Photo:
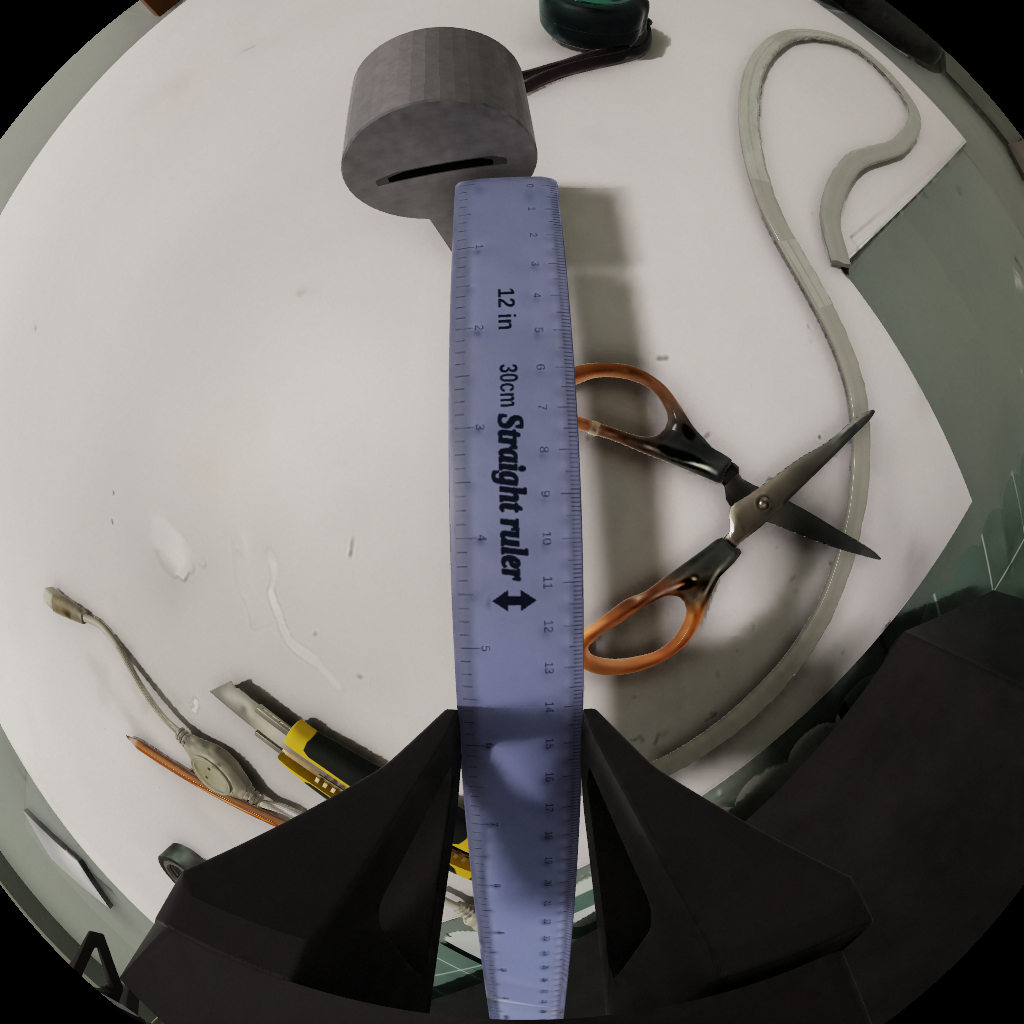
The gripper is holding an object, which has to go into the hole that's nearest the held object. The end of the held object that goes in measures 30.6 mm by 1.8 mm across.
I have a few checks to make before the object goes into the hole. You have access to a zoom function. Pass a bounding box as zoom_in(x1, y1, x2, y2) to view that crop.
zoom_in(340, 110, 710, 480)
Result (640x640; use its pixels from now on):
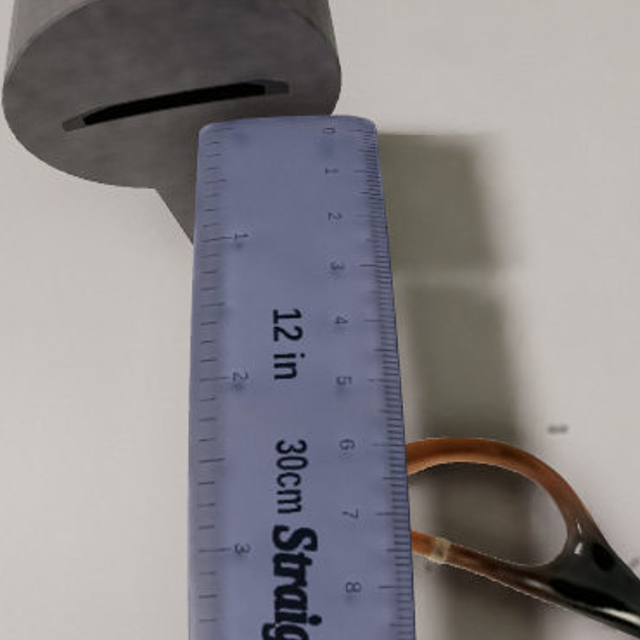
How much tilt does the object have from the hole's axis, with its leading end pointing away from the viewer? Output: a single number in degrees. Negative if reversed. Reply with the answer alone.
6
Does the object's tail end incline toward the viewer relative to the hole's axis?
yes
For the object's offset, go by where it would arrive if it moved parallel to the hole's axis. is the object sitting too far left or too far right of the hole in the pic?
too far right
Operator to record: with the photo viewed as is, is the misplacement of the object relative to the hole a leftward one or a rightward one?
Rightward
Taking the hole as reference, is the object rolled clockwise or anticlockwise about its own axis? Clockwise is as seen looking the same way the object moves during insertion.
clockwise
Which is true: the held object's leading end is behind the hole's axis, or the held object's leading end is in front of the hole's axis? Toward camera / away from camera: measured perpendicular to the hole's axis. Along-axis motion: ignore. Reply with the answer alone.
behind
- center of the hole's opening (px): (172, 101)
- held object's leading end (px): (286, 118)
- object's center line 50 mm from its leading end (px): (293, 350)
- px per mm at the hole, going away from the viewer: 3.4
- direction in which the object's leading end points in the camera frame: [-0.03, -1.00, 0.04]
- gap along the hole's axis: 5.4 mm
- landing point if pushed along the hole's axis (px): (284, 96)
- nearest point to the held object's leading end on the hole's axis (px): (173, 122)
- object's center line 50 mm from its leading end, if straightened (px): (315, 365)
